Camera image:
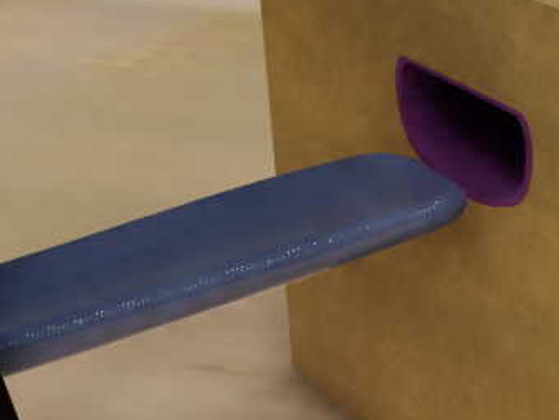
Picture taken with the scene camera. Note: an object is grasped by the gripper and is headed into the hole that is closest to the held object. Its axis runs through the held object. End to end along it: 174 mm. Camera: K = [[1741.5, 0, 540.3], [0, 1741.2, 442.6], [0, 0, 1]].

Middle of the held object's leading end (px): [446, 181]
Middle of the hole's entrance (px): [460, 140]
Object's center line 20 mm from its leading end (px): [266, 241]
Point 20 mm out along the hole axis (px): [278, 180]
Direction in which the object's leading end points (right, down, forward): [0.84, -0.35, 0.42]
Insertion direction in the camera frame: [0.84, -0.27, 0.47]
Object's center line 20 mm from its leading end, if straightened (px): [265, 223]
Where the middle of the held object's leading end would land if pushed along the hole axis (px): [460, 178]
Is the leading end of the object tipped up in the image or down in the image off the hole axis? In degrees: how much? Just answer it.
5 degrees up
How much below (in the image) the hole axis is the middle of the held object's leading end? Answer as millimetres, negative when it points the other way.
+3.7
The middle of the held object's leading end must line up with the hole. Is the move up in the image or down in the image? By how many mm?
3.7 mm up
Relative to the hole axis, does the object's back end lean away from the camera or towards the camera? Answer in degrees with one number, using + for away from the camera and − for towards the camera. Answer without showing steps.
+3
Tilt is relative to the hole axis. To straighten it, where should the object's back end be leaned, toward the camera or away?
It should be leaned toward the camera.
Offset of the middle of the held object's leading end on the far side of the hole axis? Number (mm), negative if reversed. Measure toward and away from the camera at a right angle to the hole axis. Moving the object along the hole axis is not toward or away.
+1.9
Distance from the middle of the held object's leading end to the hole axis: 4.1 mm
